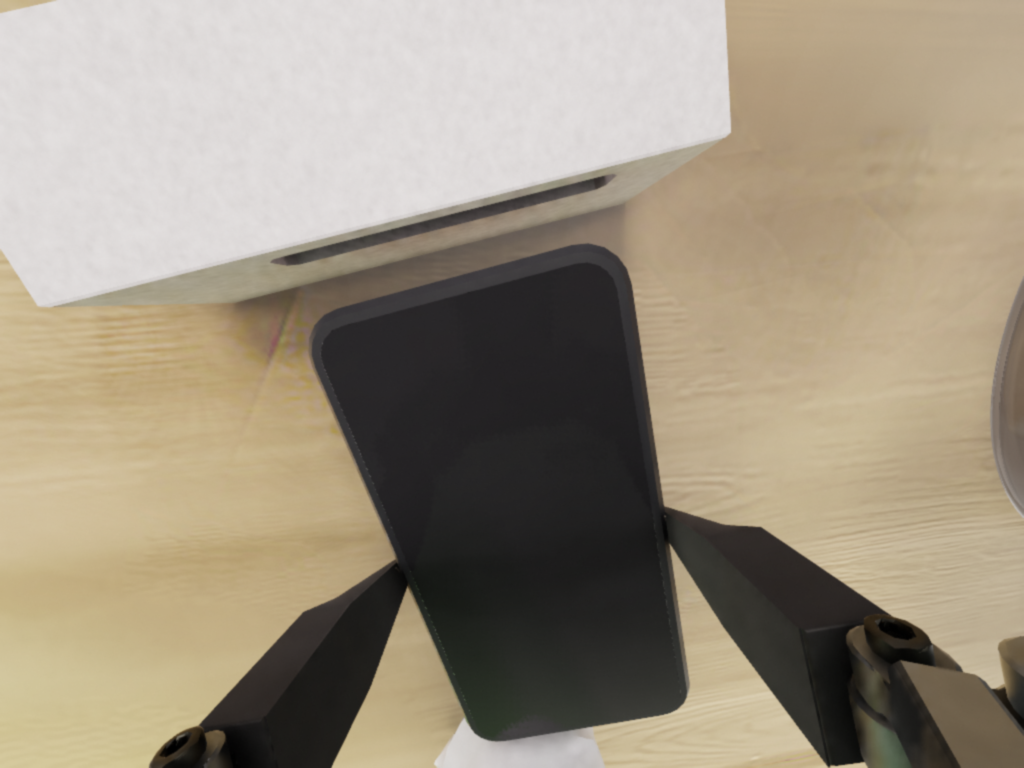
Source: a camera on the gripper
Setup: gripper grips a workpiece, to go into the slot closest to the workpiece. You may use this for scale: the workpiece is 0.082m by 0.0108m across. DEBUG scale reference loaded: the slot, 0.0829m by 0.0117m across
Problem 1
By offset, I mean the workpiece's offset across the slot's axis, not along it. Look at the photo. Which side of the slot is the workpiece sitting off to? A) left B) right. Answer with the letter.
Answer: A
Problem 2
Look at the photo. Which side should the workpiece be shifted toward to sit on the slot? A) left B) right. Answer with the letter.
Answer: B
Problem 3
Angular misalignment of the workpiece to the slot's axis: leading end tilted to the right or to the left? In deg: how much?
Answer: 0°
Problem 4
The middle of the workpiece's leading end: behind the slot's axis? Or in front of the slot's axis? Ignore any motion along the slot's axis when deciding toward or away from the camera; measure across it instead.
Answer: in front
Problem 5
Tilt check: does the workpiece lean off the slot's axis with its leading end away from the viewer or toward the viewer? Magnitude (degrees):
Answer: away, 1°
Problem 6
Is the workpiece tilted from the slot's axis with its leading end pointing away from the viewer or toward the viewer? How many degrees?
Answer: away, 1°
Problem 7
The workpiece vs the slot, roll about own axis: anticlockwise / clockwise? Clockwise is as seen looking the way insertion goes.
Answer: anticlockwise
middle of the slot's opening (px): (447, 221)
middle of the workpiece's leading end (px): (454, 278)
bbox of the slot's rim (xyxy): [262, 171, 621, 266]
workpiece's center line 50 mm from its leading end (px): (505, 455)
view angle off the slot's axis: 78°
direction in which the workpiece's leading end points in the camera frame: [-0.25, -0.93, -0.27]
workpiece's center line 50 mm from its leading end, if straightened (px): (504, 454)
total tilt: 1°
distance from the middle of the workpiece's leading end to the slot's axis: 3.0 mm
